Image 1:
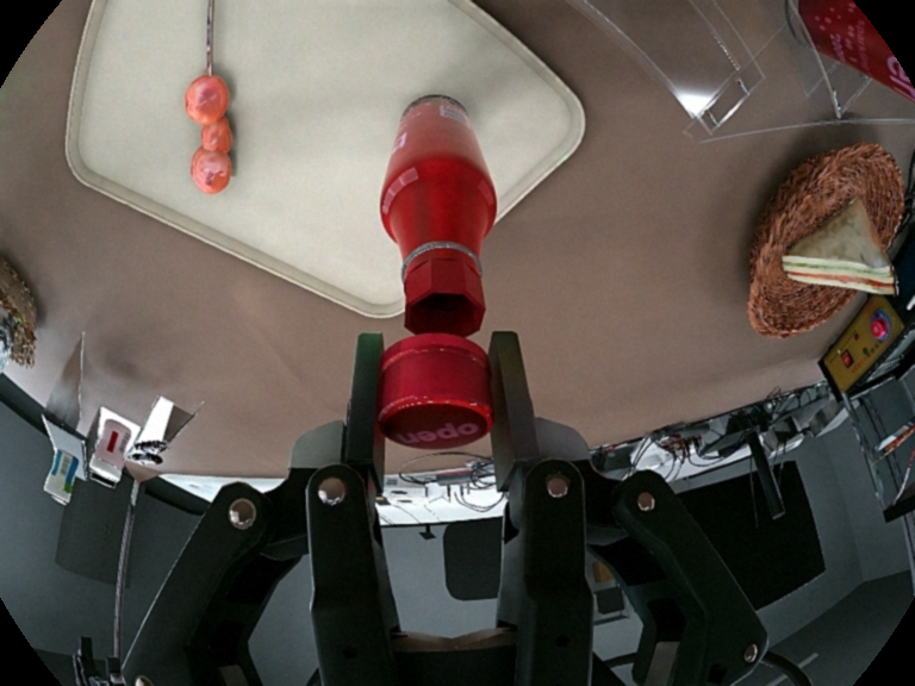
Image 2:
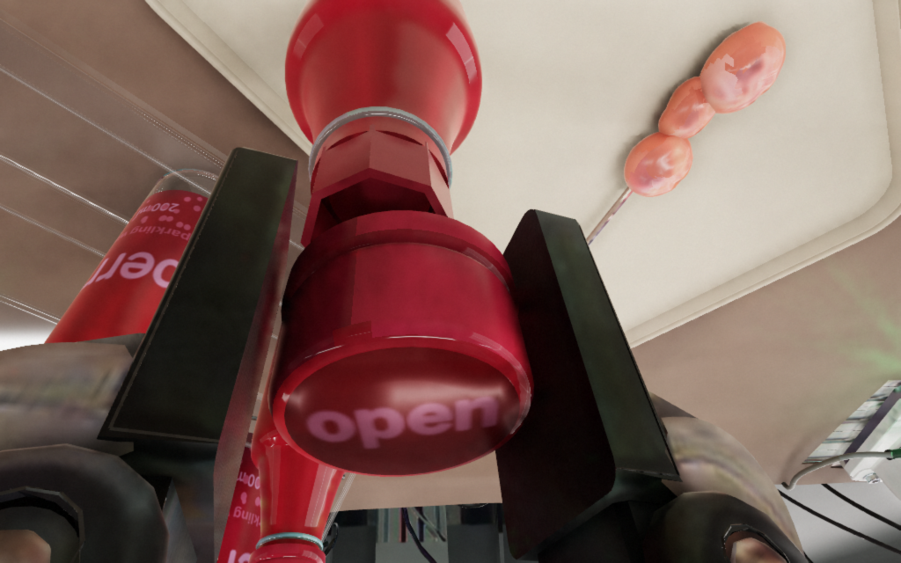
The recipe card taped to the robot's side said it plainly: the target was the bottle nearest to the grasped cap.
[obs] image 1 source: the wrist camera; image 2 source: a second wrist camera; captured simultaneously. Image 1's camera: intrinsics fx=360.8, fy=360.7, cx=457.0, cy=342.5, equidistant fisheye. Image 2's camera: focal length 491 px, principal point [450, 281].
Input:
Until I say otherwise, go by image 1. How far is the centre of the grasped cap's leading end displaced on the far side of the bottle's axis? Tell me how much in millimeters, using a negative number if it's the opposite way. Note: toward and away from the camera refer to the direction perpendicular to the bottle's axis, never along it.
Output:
2.0
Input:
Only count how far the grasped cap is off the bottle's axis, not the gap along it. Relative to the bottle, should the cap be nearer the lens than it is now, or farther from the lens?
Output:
Nearer
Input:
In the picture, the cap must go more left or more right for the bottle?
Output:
More right
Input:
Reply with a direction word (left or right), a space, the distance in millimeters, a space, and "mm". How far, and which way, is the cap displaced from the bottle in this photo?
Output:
left 3.2 mm
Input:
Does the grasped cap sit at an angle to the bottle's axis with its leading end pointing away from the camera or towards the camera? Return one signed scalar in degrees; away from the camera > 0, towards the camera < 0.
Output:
1.3
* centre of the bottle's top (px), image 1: [444, 318]
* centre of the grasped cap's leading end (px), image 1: [434, 370]
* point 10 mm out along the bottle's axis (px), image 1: [445, 345]
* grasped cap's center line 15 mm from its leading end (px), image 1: [435, 421]
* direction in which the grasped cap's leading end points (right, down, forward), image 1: [-0.05, -0.77, 0.64]
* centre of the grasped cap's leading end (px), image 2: [402, 302]
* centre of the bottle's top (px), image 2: [378, 237]
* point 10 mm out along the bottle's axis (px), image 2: [376, 279]
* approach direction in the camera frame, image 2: [-0.08, -0.66, 0.74]
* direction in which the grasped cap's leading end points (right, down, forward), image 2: [-0.09, -0.68, 0.73]
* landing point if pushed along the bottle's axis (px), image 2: [401, 229]
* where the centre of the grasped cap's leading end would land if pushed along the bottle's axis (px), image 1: [433, 323]
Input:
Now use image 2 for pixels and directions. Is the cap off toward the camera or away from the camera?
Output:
toward the camera
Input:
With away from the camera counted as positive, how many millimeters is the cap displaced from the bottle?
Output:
-1.5 mm
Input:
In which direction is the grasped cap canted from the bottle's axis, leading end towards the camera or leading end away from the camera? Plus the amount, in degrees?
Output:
towards, 1.3°
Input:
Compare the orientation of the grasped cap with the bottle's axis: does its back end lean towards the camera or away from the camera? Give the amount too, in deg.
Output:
away, 1.3°
